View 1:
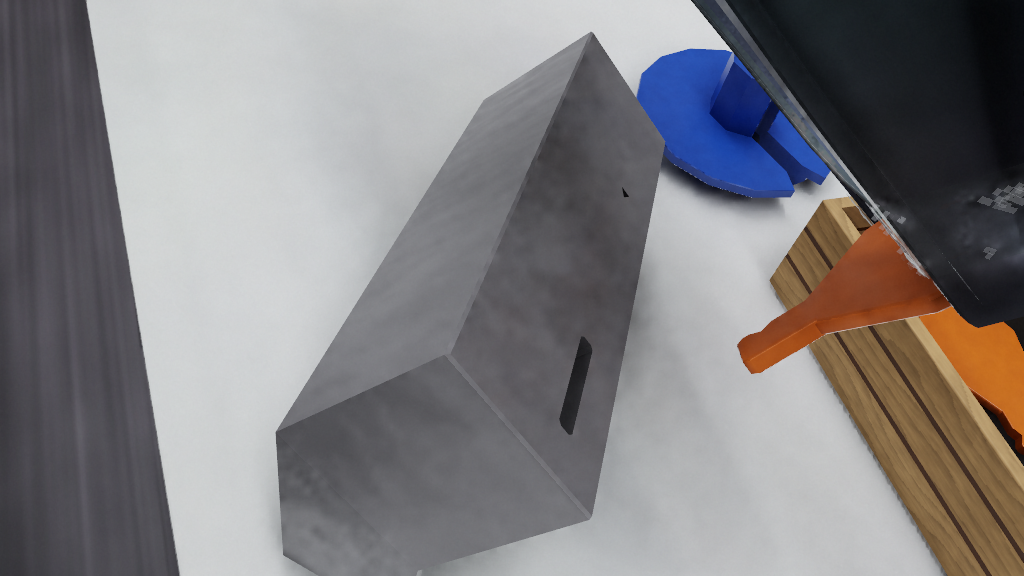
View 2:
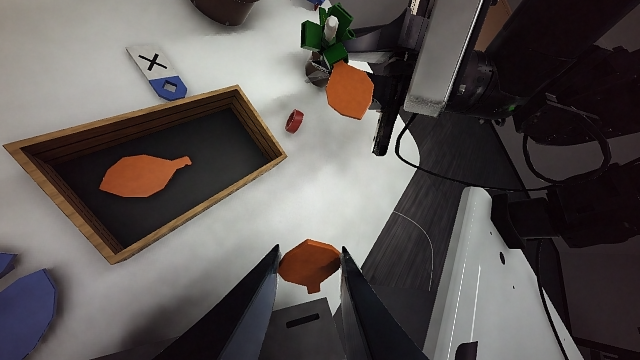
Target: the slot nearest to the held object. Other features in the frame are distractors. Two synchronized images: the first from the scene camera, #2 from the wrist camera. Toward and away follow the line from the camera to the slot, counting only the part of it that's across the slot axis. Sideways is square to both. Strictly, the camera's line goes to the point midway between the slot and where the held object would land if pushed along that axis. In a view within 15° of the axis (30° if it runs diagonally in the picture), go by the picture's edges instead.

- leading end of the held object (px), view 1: (743, 359)
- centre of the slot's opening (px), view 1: (576, 382)
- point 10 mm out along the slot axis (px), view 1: (625, 363)
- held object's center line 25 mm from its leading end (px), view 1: (890, 272)
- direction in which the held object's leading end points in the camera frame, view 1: [-0.79, 0.54, 0.29]
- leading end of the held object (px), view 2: (314, 290)
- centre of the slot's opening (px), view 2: (303, 320)
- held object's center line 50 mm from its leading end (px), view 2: (308, 250)
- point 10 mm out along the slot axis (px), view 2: (305, 314)
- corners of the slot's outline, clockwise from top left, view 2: (285, 322), (318, 312), (319, 318), (286, 328)
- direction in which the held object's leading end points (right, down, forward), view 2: [0.03, 0.75, 0.66]
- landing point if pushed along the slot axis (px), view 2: (305, 310)
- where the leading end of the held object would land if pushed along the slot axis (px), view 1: (590, 416)

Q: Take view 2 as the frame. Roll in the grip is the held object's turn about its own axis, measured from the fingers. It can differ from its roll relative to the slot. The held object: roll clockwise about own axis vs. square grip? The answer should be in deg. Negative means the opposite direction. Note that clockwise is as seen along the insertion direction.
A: -12

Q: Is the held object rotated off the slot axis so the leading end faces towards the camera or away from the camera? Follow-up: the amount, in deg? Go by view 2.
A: away, 12 deg

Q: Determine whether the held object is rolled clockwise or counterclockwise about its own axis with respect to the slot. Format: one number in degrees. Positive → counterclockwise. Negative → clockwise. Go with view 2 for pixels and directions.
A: -7

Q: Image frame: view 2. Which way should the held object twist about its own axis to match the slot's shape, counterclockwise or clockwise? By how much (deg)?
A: counterclockwise, 7 deg

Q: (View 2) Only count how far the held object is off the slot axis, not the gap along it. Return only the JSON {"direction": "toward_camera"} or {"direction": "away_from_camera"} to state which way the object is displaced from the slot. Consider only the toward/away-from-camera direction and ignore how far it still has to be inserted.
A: {"direction": "away_from_camera"}

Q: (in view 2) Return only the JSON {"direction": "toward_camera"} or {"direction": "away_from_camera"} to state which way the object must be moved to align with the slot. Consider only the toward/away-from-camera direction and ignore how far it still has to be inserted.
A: {"direction": "toward_camera"}
